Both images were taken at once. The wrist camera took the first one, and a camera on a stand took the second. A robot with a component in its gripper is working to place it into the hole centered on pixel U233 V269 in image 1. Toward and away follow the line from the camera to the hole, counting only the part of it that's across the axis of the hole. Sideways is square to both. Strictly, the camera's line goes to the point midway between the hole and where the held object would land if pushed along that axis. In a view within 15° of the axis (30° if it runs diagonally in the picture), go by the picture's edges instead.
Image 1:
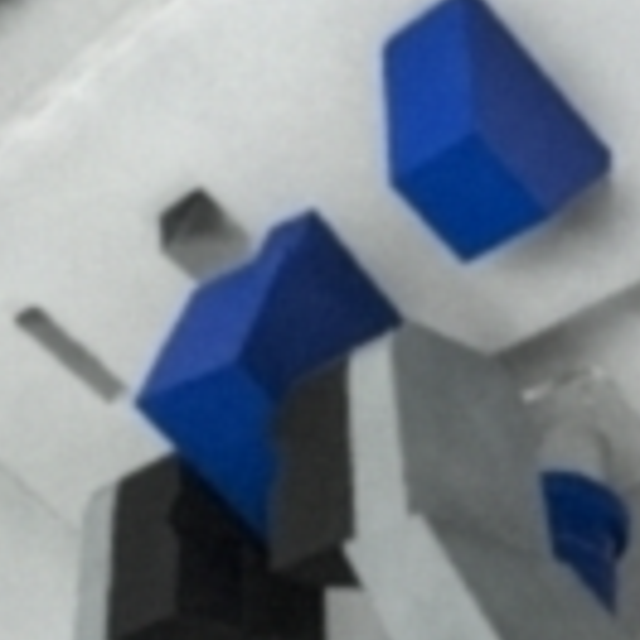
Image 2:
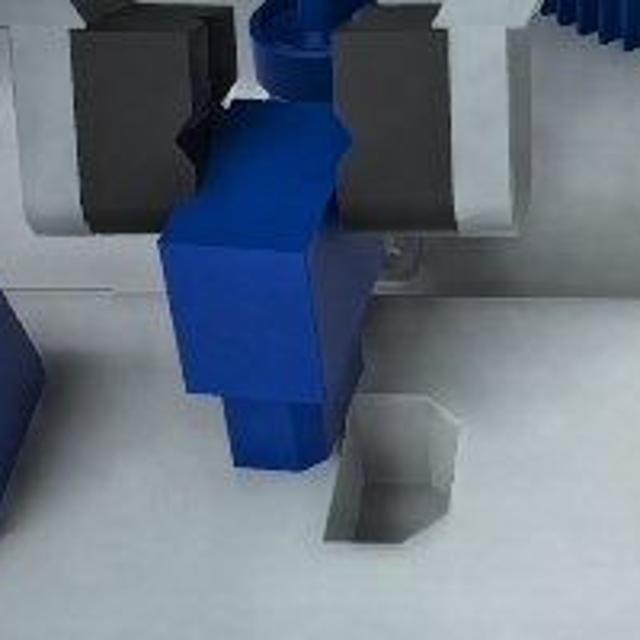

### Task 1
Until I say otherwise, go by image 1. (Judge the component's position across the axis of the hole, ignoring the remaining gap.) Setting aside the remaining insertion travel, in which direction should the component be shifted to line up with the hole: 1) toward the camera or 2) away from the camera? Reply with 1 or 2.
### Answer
2

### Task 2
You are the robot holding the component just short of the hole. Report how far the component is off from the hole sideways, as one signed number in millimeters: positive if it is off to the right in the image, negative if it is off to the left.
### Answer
+9.7 mm
